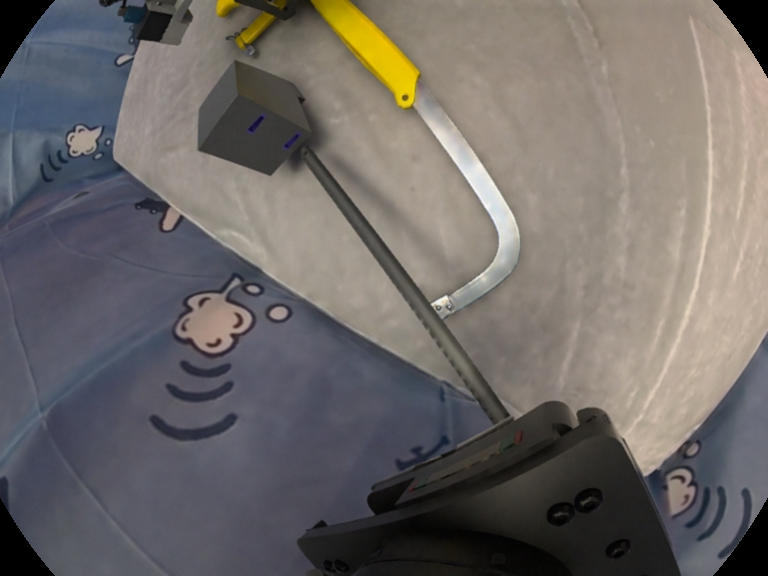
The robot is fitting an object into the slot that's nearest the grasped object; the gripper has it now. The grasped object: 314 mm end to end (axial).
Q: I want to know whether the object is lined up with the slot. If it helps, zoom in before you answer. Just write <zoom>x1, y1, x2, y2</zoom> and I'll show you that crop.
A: <zoom>270, 100, 370, 200</zoom>
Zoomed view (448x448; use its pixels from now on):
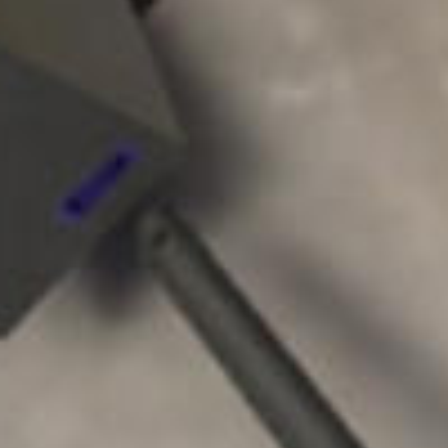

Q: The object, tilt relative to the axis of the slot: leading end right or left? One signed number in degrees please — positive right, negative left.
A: -11.4

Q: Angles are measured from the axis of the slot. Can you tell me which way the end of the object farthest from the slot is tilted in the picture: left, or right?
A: Right

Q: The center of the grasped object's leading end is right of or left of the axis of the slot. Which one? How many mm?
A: 5.4 mm right

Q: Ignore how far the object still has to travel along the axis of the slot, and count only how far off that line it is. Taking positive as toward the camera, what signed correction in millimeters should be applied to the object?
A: +7.9 mm

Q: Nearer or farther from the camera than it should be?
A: farther

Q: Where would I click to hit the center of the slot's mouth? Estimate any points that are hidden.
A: [100, 184]

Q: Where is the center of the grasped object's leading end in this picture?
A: [145, 217]

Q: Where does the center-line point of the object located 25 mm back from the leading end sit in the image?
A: [206, 297]

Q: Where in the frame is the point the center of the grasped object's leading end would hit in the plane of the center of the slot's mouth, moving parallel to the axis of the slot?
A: [141, 205]

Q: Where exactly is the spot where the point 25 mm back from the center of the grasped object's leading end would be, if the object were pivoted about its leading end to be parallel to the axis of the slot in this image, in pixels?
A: [180, 315]
